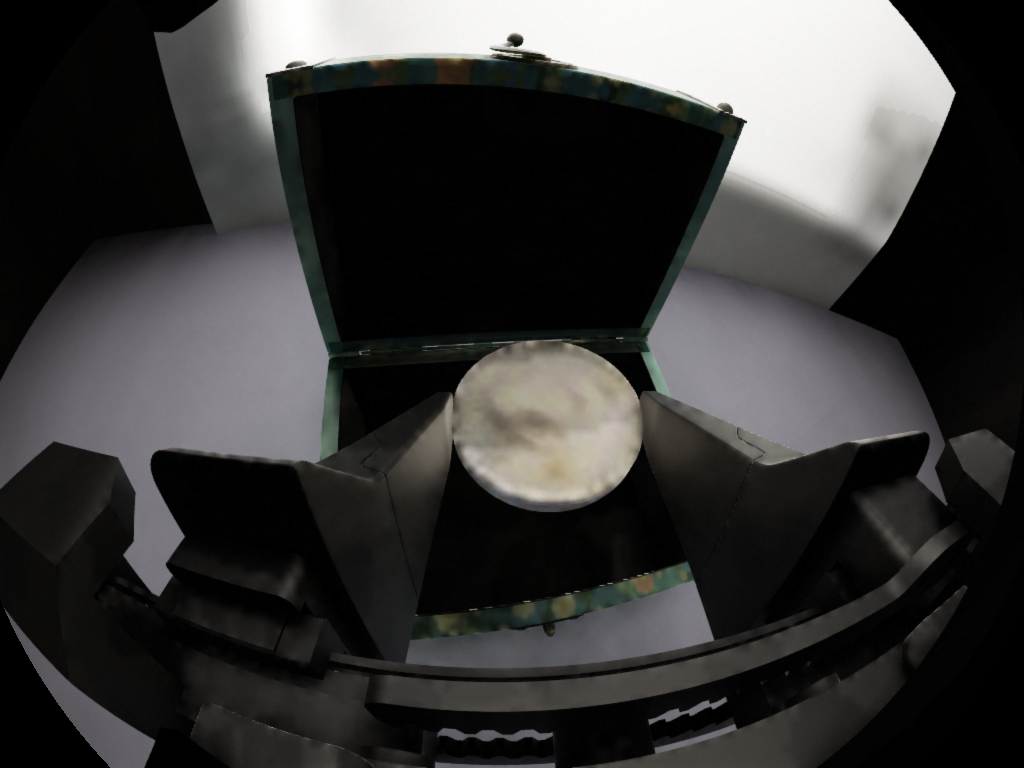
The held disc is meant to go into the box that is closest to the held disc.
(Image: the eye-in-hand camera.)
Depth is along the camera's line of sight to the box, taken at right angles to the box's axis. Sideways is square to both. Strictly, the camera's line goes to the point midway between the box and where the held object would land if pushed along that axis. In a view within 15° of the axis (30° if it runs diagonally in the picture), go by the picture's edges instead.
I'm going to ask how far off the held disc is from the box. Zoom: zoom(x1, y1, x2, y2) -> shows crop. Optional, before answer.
zoom(250, 168, 850, 768)
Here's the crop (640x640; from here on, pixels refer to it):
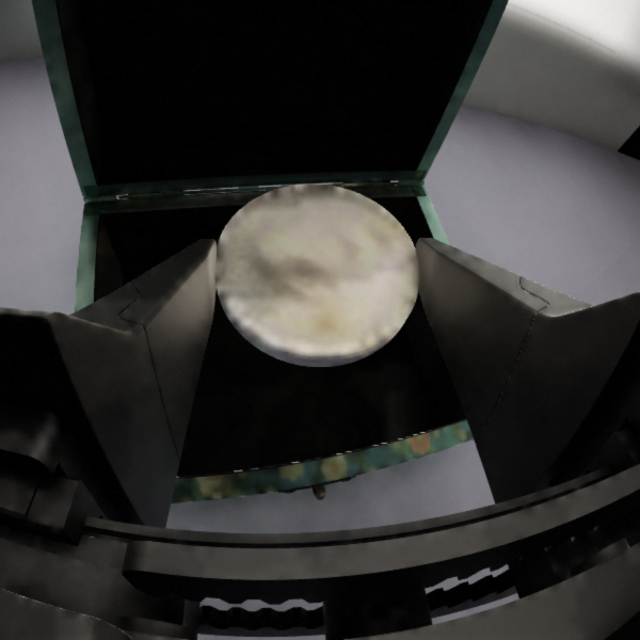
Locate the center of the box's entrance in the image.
(290, 317)
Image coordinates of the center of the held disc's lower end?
(316, 274)
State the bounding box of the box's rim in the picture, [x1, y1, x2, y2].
[98, 196, 492, 480]
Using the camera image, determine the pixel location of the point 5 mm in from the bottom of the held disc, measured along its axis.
(318, 264)
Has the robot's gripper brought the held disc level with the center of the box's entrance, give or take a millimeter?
No
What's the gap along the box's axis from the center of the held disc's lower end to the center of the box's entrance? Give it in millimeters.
36.1 mm
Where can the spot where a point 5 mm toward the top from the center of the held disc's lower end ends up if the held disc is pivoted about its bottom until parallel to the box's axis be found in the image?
(320, 266)
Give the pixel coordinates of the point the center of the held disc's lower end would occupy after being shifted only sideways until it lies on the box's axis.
(310, 271)
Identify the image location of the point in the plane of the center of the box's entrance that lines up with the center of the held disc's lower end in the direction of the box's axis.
(295, 320)
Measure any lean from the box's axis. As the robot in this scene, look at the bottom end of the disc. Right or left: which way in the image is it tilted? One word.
right
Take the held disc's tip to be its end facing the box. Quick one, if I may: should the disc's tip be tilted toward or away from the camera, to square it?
Away
